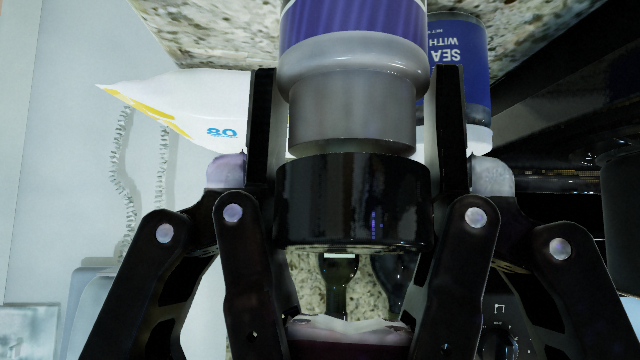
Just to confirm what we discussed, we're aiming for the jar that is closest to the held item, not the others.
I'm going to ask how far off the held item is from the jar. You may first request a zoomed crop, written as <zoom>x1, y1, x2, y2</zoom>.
<zoom>220, 90, 450, 320</zoom>
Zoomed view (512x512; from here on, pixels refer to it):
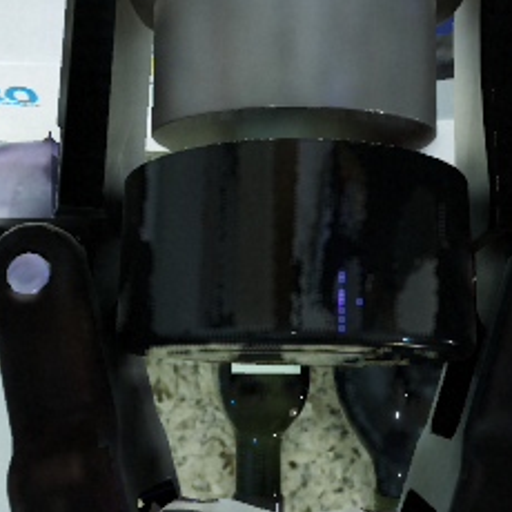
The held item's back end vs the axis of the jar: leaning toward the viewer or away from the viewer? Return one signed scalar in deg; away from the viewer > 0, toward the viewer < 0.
-7
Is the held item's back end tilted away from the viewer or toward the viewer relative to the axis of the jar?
toward
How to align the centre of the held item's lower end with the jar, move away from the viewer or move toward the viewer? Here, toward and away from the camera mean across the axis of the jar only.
away
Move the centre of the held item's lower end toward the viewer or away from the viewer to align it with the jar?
away
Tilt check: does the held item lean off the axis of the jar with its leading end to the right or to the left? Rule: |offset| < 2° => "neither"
neither
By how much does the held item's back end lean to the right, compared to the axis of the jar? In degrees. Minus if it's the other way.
0
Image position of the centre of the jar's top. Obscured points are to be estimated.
(291, 142)
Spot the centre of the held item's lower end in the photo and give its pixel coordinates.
(292, 193)
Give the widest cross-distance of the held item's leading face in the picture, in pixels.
344
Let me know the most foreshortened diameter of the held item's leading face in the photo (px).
93
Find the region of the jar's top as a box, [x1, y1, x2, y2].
[151, 107, 438, 166]
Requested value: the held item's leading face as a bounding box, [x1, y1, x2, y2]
[124, 136, 467, 229]
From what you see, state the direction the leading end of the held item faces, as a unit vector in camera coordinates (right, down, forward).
[0.02, -0.97, 0.25]
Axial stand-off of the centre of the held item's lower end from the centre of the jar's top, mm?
7 mm
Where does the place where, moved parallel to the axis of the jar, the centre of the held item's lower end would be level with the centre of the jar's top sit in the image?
(292, 138)
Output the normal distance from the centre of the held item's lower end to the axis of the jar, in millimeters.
2
